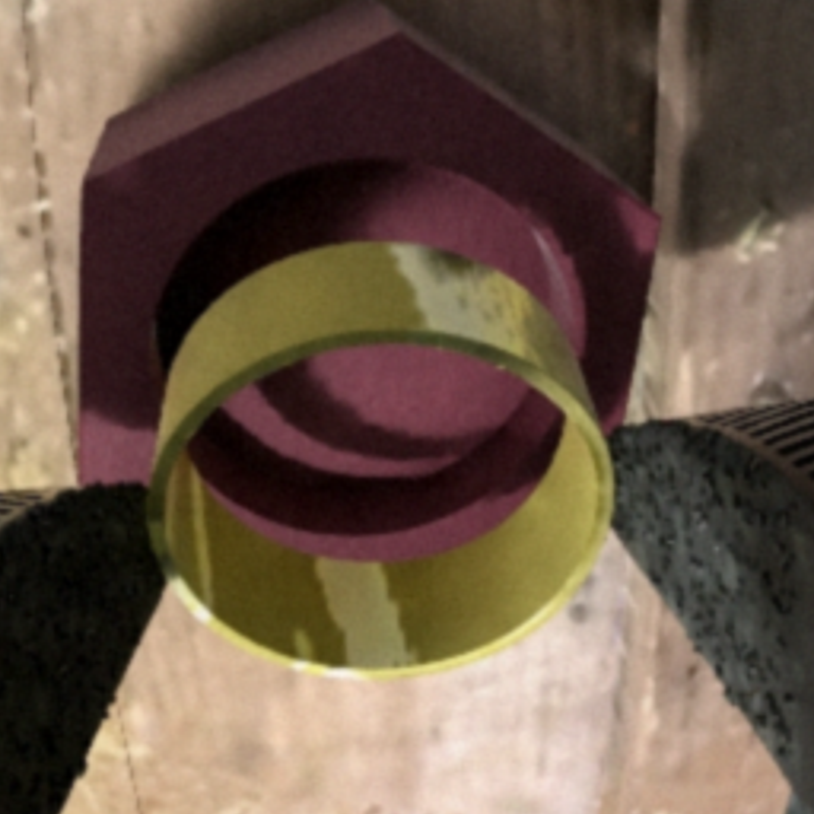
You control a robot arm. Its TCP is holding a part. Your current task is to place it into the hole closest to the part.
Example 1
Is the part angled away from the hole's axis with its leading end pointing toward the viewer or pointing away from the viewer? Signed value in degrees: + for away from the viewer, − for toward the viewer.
-7

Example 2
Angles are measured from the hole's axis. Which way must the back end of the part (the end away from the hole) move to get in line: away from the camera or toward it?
Toward it

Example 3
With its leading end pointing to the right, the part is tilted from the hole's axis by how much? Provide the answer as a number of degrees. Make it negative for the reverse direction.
+6

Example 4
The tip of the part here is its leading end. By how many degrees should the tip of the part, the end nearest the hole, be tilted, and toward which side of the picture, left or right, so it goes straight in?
6° to the left

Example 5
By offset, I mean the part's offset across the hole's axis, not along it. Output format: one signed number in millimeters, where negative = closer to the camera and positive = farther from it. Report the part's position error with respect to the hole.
2.2

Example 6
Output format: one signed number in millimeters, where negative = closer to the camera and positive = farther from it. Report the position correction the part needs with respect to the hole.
-2.2

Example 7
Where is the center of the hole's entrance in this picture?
(366, 361)

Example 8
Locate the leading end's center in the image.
(375, 419)

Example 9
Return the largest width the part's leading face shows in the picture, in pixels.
416

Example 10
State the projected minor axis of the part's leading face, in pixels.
327

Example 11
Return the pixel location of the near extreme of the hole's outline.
(314, 161)

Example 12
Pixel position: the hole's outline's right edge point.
(571, 305)

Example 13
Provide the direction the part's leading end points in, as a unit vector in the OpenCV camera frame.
[-0.06, -0.37, 0.93]

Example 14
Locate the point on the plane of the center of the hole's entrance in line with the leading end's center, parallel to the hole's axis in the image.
(364, 376)

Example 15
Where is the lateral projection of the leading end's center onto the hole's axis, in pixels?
(378, 403)

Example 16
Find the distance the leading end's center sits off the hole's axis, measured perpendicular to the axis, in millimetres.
2.3
